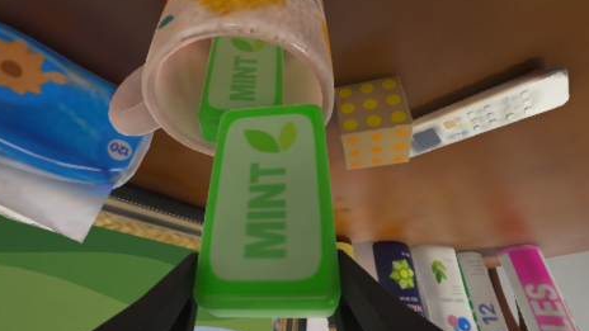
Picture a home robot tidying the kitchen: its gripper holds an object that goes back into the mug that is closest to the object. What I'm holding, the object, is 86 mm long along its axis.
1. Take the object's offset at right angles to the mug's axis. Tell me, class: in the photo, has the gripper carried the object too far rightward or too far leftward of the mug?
It has carried it too far rightward.
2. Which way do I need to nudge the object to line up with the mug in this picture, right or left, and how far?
Left, 17.0 mm
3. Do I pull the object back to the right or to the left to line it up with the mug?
left
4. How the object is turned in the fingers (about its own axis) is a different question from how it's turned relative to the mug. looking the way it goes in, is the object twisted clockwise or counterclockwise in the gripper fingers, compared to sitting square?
counterclockwise
